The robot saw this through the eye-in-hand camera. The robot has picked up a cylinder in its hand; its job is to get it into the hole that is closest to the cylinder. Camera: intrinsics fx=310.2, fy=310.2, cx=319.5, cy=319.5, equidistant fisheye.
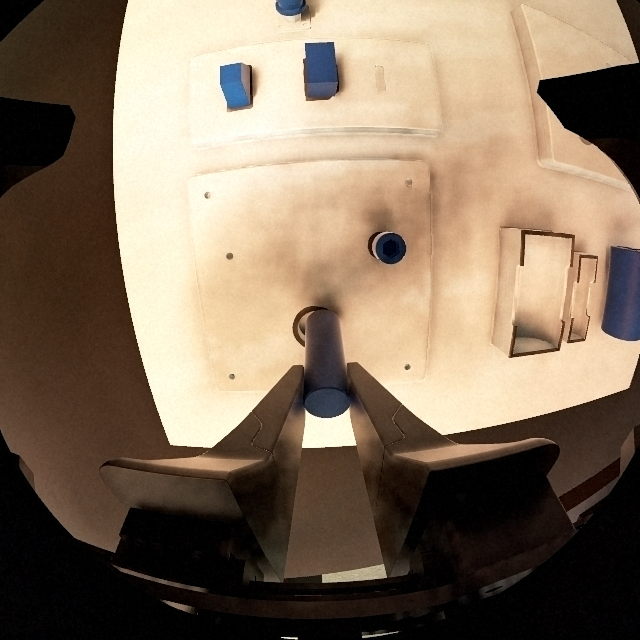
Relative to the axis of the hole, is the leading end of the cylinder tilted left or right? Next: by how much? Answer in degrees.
0°
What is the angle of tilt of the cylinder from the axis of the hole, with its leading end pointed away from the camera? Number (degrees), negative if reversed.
-15
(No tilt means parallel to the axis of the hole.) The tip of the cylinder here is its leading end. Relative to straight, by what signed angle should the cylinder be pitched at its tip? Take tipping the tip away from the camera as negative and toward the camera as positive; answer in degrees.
-15°
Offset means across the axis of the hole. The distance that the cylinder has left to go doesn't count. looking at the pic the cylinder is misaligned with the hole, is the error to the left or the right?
to the right
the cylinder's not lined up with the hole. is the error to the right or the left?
to the right
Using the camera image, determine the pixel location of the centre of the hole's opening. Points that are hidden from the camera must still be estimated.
[315, 328]
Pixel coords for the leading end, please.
[323, 323]
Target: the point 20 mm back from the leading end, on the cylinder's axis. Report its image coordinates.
[324, 350]
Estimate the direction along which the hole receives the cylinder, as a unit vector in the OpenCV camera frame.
[-0.01, -0.31, 0.95]
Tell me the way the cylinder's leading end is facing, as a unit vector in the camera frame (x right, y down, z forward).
[-0.02, -0.54, 0.84]
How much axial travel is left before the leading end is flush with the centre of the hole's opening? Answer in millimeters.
2 mm
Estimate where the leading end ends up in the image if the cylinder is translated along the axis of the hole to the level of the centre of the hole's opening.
[323, 322]
